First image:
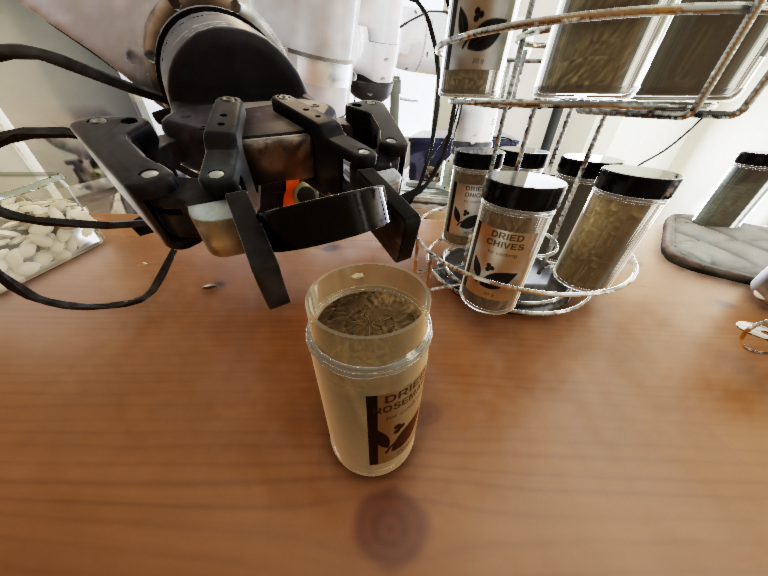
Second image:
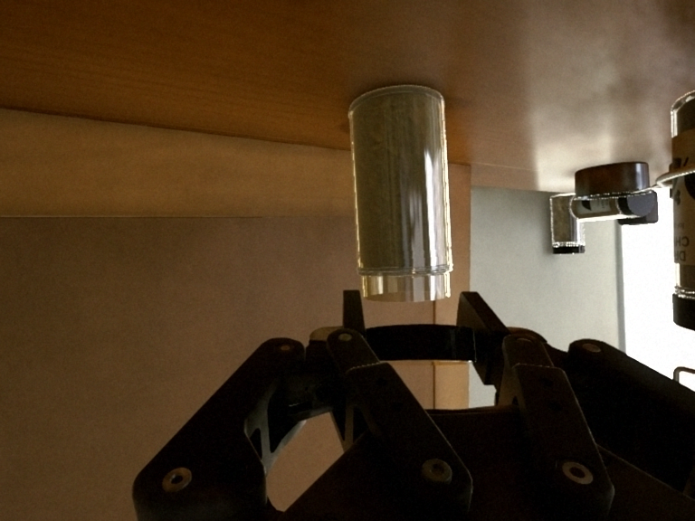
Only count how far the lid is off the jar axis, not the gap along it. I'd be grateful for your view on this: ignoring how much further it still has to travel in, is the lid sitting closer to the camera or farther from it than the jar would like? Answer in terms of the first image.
farther
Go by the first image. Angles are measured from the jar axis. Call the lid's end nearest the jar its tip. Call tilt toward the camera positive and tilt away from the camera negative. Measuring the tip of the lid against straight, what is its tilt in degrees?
+16°
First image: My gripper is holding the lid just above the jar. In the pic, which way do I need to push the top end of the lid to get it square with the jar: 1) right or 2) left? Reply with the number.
1
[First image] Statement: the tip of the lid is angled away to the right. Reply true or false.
true
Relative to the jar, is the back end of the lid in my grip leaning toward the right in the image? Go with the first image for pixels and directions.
No
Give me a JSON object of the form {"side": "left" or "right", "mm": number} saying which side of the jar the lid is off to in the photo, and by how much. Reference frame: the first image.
{"side": "left", "mm": 11}
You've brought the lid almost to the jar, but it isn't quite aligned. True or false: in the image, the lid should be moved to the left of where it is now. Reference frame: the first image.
False
